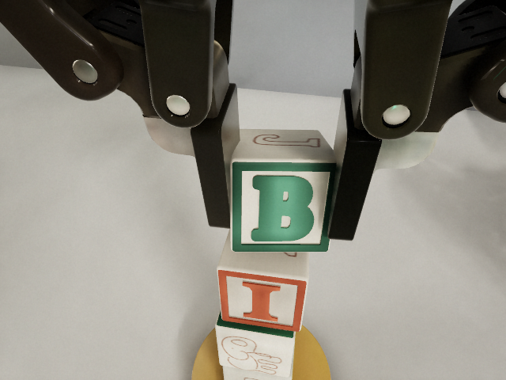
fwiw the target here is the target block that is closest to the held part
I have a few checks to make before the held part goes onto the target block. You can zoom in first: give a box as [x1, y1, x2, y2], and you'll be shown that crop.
[150, 100, 390, 340]
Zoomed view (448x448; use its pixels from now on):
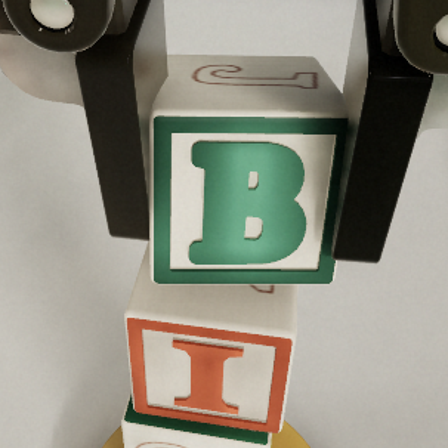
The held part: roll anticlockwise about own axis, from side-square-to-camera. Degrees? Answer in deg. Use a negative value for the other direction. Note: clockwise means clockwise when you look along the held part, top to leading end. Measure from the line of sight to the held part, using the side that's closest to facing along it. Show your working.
Across its leading end, its midline runs from [152, 236] to [316, 237]
Square to the camera, that would run from [153, 230] to [317, 242]
So it's rolled about 7° anticlockwise
So: 7
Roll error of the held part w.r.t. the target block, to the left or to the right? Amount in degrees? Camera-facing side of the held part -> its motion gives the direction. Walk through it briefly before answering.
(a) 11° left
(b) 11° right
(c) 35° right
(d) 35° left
Across its leading end, its midline runs from [152, 236] to [316, 237]
Matched to the target block, that would run from [154, 228] to [317, 245]
So it's rolled about 11° to the right
So: b
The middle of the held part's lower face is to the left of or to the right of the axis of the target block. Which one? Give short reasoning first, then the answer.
Leading end at [234, 236], target block at [219, 263]
Gap along the axis ≈ 6.8 mm
Pushed straight on, it lands at [233, 263]
Its miss has a component of 13.9 px to the right
Scale that way ≈ 5.26 px/mm
Offset = 13.9 / 5.26 = 2.6 mm
So: Right
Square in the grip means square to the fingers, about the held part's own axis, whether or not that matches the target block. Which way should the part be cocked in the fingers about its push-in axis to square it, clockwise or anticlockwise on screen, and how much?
clockwise, 10°
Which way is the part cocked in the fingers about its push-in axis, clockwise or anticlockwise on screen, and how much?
anticlockwise, 10°
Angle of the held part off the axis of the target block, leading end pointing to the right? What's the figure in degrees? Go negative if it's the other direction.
-1
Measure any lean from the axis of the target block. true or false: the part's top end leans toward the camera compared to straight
false
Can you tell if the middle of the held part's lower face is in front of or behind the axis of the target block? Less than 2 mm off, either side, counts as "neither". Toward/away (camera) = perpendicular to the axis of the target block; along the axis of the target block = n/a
neither
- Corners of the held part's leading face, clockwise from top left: [154, 196], [300, 197], [335, 287], [150, 287]
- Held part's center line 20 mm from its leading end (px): [241, 137]
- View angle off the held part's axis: 58°
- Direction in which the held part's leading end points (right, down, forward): [-0.02, 0.90, 0.44]
